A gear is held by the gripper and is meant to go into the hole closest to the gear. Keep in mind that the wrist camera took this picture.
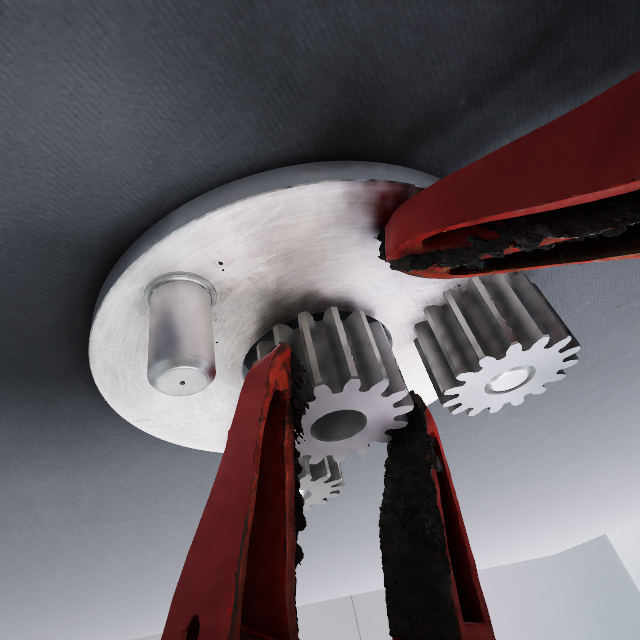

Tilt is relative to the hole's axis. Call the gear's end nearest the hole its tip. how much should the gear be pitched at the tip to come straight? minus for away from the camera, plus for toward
+5°

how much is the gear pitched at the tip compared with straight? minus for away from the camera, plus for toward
-5°

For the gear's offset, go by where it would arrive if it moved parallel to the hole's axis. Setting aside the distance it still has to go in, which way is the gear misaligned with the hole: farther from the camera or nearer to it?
Nearer

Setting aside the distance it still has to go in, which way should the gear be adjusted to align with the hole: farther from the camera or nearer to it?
Farther
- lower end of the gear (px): (321, 355)
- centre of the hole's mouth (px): (318, 362)
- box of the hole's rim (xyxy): [242, 311, 390, 402]
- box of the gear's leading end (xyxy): [253, 305, 387, 396]
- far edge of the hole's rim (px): (328, 397)
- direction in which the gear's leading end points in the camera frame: [-0.19, -0.70, 0.69]
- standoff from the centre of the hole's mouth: 4 mm
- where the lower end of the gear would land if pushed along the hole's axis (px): (318, 344)
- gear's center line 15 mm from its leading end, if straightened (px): (332, 397)
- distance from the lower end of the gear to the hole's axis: 10 mm
